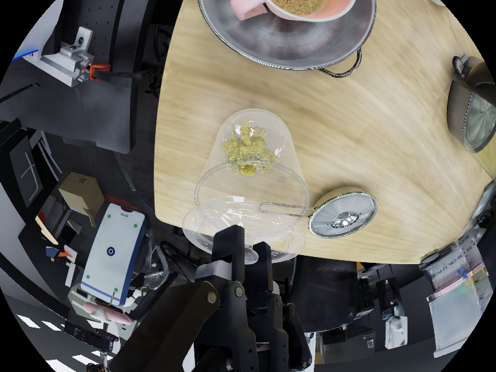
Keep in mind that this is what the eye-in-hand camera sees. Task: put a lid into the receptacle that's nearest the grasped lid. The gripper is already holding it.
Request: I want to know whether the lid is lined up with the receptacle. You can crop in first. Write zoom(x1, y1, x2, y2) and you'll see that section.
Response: zoom(150, 110, 340, 300)
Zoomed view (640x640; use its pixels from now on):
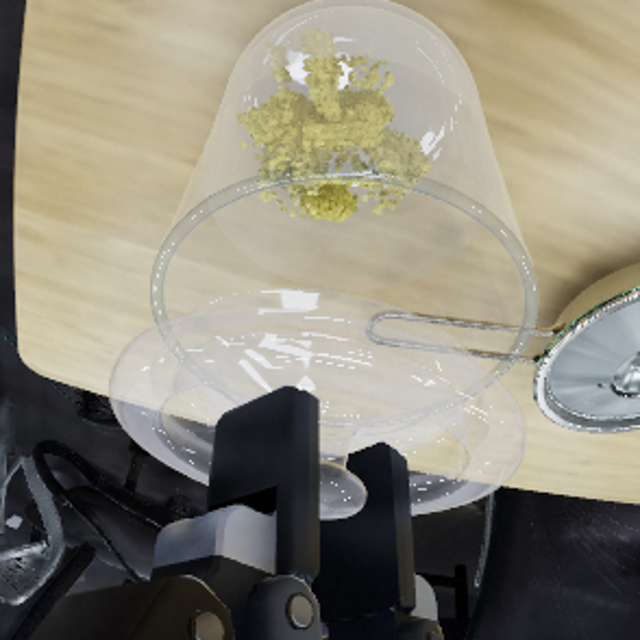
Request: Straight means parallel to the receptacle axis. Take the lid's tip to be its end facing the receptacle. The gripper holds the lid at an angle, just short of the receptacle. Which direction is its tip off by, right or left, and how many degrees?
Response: Right, 4.9 degrees
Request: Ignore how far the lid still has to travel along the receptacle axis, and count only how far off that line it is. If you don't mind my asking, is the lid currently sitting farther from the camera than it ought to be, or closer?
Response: farther
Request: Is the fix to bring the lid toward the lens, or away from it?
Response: Toward the lens, 9.6 mm.
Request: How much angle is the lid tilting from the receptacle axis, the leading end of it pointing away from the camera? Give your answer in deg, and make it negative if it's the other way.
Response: -6.3
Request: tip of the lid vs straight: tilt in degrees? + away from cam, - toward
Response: -6.3°
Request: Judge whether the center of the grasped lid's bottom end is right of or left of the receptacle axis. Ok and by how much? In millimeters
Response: 3.7 mm left
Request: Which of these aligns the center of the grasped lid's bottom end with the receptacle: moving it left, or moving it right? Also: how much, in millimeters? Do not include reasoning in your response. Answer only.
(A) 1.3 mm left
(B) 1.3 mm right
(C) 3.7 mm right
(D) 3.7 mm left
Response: C
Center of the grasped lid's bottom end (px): [323, 381]
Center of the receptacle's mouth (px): [342, 329]
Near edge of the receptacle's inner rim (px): [353, 181]
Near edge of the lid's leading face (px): [324, 287]
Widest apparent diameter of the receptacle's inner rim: 366 px
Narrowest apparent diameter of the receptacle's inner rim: 240 px
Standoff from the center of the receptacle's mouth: 7.7 mm
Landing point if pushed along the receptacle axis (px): [324, 354]
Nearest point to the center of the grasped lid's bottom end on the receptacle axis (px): [341, 357]
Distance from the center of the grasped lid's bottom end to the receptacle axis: 10.2 mm
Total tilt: 8.0°
